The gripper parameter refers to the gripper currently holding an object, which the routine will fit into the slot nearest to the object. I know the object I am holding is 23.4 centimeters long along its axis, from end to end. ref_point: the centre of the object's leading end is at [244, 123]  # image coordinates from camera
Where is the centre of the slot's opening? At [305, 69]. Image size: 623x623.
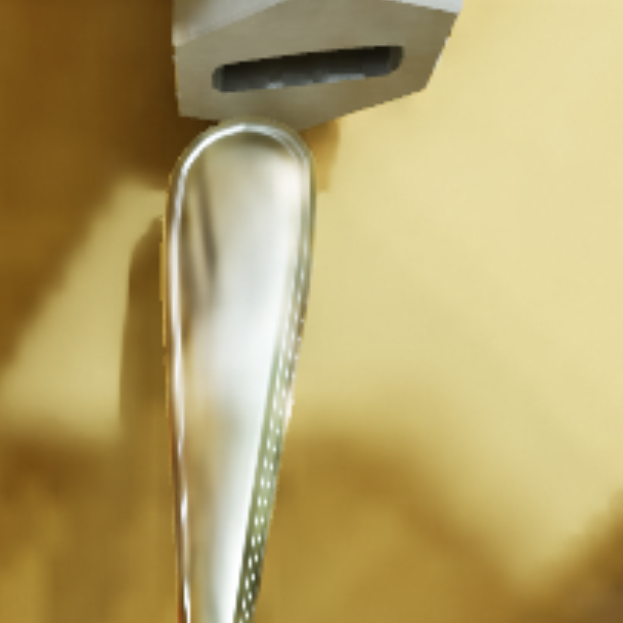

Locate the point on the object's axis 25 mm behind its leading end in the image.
[234, 303]

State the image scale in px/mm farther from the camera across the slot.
3.5

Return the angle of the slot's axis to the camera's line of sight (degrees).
67

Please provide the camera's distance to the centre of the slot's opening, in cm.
17.1 cm

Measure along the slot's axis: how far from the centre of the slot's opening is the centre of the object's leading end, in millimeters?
3 mm

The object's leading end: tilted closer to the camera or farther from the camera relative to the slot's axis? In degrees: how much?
0°

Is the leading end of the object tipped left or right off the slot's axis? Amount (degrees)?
1° right

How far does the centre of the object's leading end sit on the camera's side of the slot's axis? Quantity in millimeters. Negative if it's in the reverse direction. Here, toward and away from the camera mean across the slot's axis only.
-7

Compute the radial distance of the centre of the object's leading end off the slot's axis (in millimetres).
11
